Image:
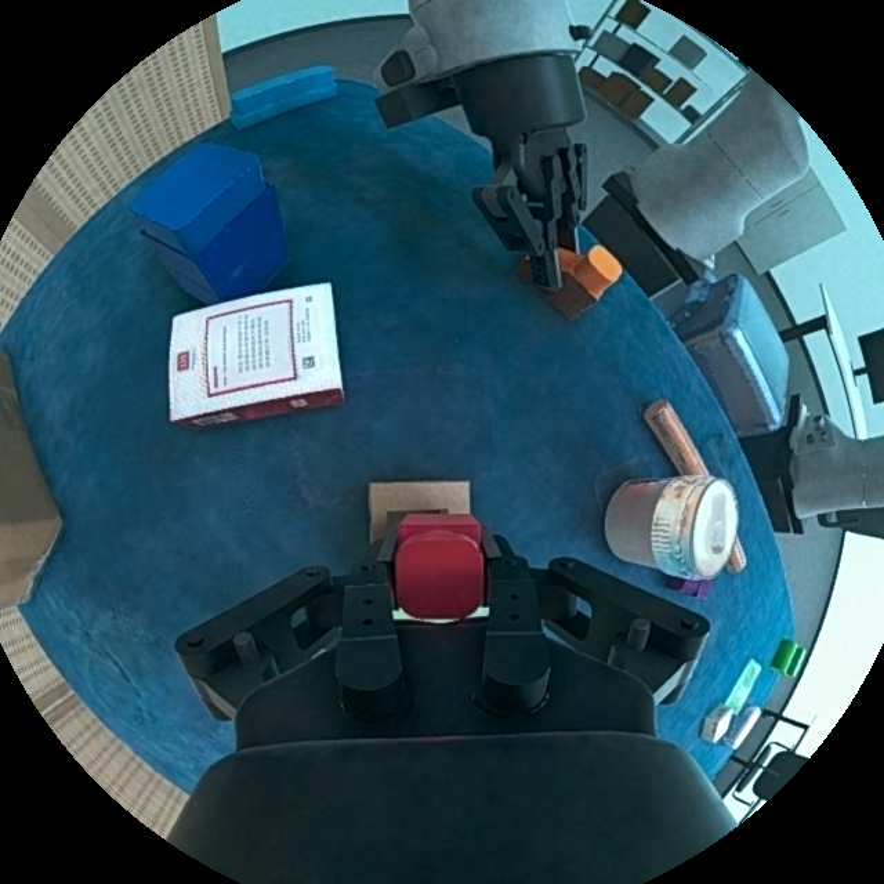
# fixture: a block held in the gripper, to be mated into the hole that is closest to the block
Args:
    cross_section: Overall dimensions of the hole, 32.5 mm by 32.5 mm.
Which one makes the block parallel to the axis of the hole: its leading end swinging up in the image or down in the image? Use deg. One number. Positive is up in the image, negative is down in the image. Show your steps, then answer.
Leading end at (439, 545)
50 mm back along its center line: (439, 573)
If it were straight, that would be at (470, 570)
The difference has a component of 1.4 px down in the image
At about 2.67 px/mm, that's 1.4 / 2.67 = 0.5 mm
Its tail end leans asin(0.5 / 50) = 1° that way, so its leading end points up in the image
=> -1

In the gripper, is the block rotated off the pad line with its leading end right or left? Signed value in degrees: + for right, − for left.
0

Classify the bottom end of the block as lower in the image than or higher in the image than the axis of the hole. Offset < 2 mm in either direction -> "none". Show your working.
Leading end at (439, 545), hole at (418, 540)
Gap along the axis ≈ 11.0 mm
Pushed straight in, it lands at (434, 541)
Its miss has a component of 1.5 px down in the image
Scale that way ≈ 1.85 px/mm
Offset = 1.5 / 1.85 = 0.8 mm
=> none

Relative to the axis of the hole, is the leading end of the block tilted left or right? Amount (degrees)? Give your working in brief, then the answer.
Leading end at (439, 545)
50 mm back along its center line: (439, 573)
If it were straight, that would be at (470, 570)
The difference has a component of 30.3 px left
At about 2.74 px/mm, that's 30.3 / 2.74 = 11.1 mm
Its tail end leans asin(11.1 / 50) = 13° that way, so its leading end points right
=> Right, 13°
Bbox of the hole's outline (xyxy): [386, 508, 449, 572]
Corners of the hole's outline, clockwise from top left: (386, 511), (448, 508), (449, 567), (389, 572)
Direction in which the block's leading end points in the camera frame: [-0.01, 0.11, 0.99]
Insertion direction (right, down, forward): [-0.23, 0.11, 0.97]
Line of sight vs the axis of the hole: 14°
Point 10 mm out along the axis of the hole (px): (422, 544)
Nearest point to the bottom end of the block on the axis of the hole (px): (422, 544)
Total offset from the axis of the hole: 8.4 mm
